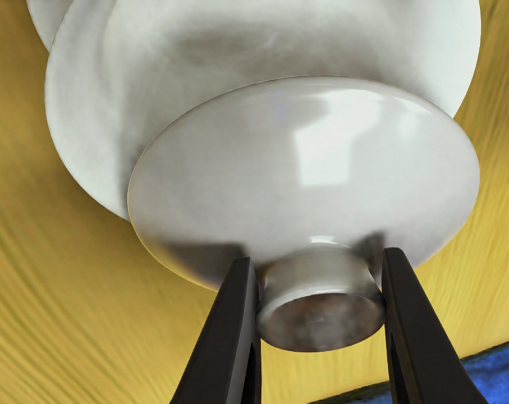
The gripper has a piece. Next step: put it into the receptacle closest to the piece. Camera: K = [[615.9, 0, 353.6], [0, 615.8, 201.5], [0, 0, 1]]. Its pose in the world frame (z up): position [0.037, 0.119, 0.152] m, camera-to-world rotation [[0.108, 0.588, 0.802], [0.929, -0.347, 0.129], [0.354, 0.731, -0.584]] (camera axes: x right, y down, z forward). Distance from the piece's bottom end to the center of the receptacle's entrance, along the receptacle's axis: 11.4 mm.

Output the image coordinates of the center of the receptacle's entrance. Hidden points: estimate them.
(284, 104)

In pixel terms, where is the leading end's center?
(309, 205)

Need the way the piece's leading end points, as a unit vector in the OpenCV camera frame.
[-0.13, -0.78, 0.61]

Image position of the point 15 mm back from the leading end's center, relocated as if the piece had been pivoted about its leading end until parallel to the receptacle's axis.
(332, 259)

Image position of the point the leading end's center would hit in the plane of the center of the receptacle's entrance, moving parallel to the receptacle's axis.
(293, 169)

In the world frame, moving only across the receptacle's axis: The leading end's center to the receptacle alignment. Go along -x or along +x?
-x

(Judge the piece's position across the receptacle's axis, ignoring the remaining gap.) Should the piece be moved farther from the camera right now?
No

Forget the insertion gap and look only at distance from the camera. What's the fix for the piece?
Move it toward the camera.

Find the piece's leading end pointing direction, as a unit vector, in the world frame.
[0.02, 0.23, -0.97]

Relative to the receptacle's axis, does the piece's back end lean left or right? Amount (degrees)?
13° left

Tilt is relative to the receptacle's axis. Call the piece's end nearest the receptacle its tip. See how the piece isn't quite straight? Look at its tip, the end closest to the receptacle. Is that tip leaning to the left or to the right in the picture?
Right

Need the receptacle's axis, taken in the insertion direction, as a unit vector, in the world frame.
[0.00, 0.00, -1.00]

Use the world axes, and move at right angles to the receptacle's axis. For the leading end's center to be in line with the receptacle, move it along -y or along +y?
+y
